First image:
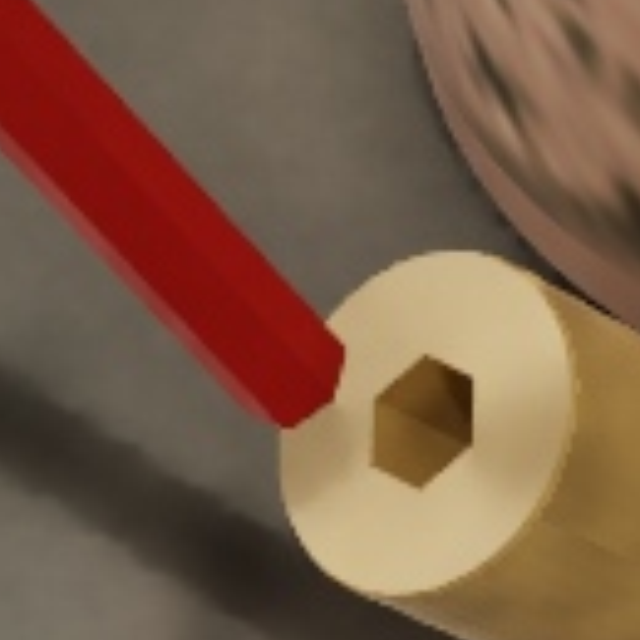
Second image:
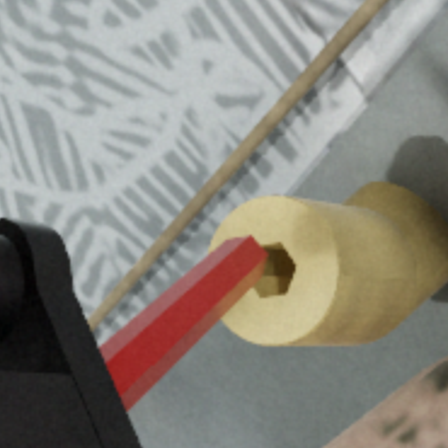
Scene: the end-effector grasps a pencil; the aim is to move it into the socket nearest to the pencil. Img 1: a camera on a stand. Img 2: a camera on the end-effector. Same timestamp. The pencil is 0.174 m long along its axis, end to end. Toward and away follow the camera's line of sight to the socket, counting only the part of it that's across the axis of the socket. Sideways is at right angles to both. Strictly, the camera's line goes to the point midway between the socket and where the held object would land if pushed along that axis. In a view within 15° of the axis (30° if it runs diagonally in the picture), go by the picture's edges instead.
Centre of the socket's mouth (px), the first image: (422, 422)
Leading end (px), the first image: (303, 387)
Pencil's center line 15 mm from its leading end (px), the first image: (161, 234)
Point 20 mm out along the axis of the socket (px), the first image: (226, 324)
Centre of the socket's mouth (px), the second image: (270, 270)
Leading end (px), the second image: (245, 257)
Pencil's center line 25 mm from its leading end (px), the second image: (197, 301)
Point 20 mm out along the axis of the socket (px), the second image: (203, 265)
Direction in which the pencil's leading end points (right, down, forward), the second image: [0.19, -0.25, 0.95]
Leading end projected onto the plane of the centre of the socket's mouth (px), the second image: (277, 260)
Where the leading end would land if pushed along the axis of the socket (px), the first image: (398, 435)
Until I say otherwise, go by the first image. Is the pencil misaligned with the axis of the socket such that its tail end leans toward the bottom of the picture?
No
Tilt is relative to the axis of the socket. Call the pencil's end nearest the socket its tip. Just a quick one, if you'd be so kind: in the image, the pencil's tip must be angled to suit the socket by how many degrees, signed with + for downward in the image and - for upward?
-17°
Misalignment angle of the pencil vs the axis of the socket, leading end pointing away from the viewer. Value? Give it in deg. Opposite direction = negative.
-11
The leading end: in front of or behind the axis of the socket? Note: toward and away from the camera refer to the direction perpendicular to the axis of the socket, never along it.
Behind
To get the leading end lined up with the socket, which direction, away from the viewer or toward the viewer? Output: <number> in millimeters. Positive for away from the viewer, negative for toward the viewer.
-1
